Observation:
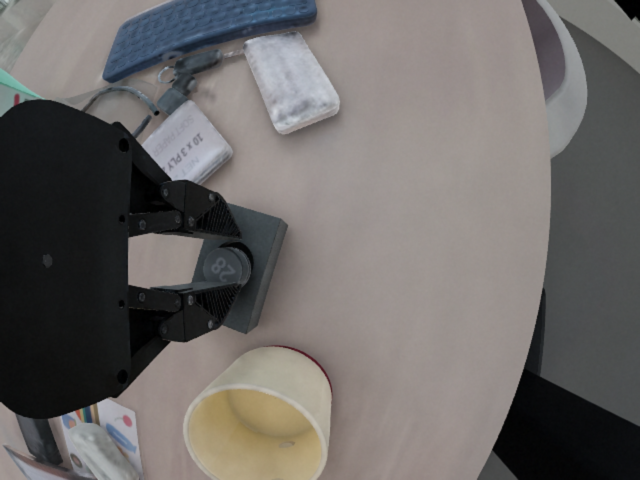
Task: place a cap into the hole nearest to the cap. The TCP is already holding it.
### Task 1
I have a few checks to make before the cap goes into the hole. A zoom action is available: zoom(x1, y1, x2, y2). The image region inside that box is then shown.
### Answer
zoom(190, 210, 290, 310)
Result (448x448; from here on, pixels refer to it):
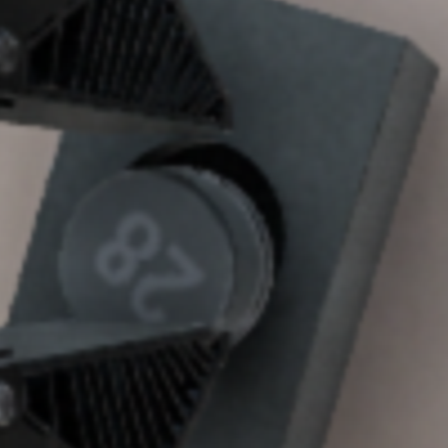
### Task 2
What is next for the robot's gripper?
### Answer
Shift the cap 4.3 mm toward the top of the picture. Then guide it straight in.
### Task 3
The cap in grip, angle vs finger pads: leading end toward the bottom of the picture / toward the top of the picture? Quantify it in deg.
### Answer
0°
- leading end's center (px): (184,263)
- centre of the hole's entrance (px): (191,236)
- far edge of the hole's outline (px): (101,234)
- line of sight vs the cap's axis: 21°
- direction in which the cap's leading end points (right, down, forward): [0.06, 0.06, 1.00]
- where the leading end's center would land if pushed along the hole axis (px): (192,263)
